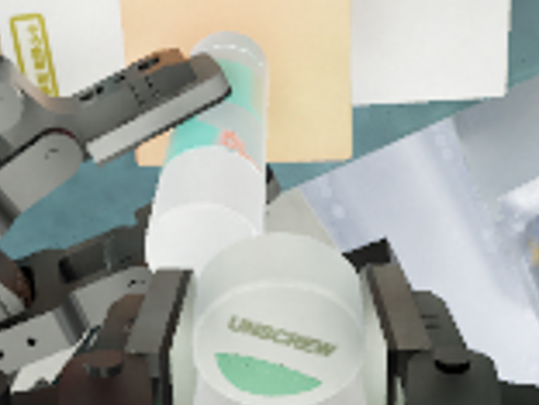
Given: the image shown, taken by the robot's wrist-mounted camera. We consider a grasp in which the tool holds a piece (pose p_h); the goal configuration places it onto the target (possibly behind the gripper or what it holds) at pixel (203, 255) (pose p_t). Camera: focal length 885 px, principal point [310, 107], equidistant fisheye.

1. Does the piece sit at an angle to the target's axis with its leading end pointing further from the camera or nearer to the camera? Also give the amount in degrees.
1° nearer

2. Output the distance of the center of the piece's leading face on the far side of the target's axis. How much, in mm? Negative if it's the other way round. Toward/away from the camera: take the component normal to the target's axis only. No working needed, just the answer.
-3.7

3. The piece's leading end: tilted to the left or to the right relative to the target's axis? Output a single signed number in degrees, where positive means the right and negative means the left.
-1

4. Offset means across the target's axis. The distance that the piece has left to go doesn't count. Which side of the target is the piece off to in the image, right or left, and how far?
Right, 15.3 mm
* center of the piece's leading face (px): [278, 301]
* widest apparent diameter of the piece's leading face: 169 px
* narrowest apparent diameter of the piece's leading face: 130 px
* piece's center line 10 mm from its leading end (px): [278, 336]
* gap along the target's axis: 17.9 mm
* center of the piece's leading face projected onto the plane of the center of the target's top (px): [279, 246]
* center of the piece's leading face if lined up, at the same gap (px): [196, 310]
